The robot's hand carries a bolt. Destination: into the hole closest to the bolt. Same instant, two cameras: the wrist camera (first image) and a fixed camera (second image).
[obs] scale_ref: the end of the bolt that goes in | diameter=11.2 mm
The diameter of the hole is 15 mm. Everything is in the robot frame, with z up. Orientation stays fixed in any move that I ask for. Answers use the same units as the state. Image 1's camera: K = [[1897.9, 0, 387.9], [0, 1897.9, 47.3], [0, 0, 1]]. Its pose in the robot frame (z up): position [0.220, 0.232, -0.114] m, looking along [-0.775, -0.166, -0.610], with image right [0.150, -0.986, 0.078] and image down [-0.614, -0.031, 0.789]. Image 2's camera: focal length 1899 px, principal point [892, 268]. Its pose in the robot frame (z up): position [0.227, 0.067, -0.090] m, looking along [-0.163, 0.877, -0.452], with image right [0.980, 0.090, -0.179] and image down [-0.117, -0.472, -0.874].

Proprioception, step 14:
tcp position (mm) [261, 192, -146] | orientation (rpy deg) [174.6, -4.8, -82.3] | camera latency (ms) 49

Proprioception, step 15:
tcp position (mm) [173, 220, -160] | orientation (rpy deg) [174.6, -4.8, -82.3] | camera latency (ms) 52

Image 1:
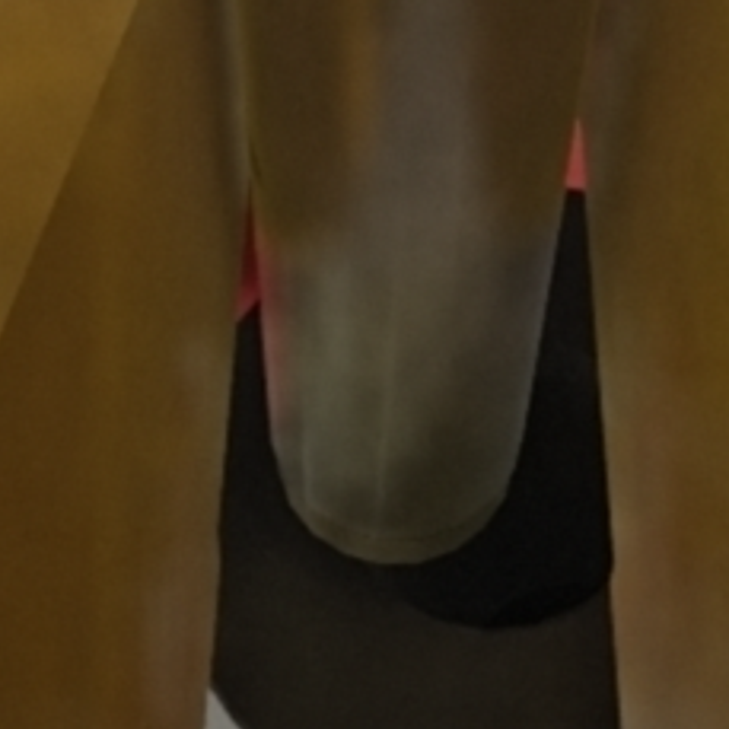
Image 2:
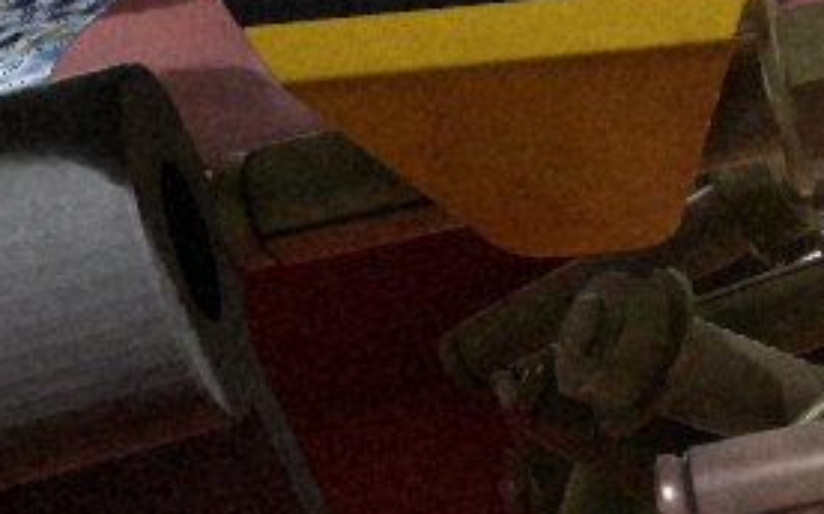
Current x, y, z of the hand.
[173, 220, -160]
